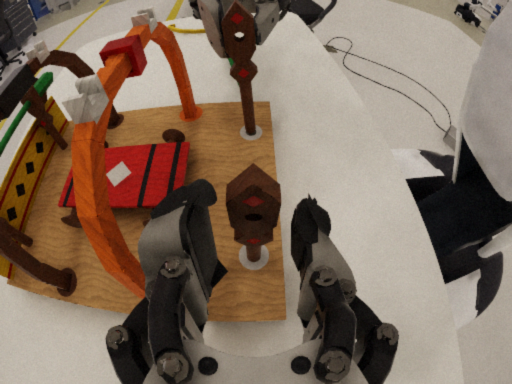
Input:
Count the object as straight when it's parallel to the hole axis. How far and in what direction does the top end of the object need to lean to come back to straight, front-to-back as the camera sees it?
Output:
1.9° toward the camera
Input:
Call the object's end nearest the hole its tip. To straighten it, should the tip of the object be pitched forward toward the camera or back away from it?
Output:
The tip should be pitched back away from the camera.
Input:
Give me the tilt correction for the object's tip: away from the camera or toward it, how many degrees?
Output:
Away from the camera, 1.9°
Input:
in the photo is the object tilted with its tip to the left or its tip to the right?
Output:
right
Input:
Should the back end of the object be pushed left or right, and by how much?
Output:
Right, 4.2°
